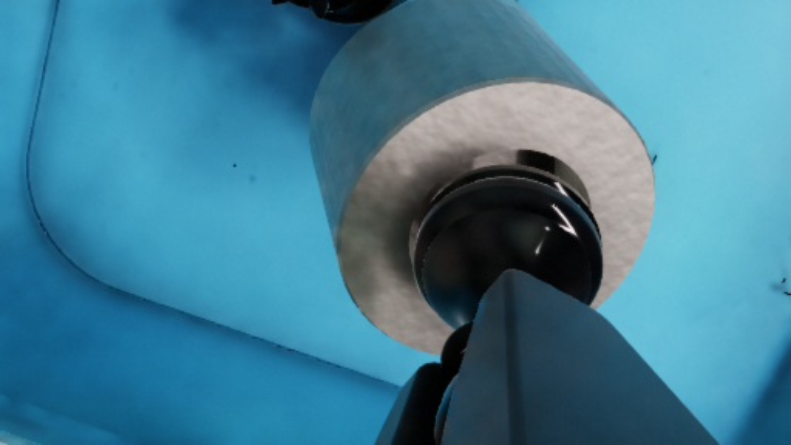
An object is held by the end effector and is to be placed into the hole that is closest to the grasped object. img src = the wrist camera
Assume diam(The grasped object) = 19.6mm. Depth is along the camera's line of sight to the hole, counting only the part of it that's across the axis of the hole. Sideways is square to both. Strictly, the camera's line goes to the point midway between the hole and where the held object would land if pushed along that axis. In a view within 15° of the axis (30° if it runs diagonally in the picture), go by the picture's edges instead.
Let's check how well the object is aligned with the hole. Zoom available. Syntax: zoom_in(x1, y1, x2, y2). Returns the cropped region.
zoom_in(310, 0, 680, 370)
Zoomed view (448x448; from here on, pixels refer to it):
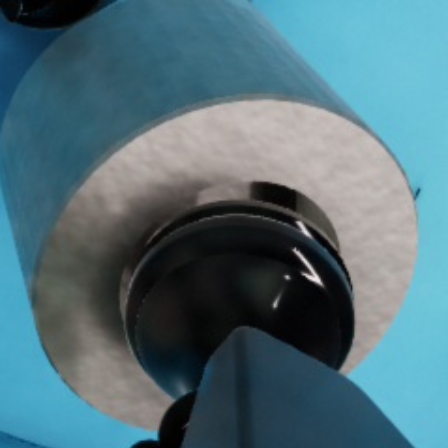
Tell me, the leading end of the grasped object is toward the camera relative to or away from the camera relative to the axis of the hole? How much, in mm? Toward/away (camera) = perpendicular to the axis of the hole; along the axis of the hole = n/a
1.5 mm toward
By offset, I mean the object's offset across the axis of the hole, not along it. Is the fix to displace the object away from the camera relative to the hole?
Yes
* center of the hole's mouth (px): (231, 283)
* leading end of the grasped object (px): (240, 290)
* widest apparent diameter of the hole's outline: 230 px
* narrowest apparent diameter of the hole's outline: 181 px
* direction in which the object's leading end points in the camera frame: [0.14, -0.54, 0.83]
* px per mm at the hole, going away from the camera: 8.5
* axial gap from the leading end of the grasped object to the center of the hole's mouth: 3.5 mm
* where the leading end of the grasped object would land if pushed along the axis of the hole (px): (228, 269)
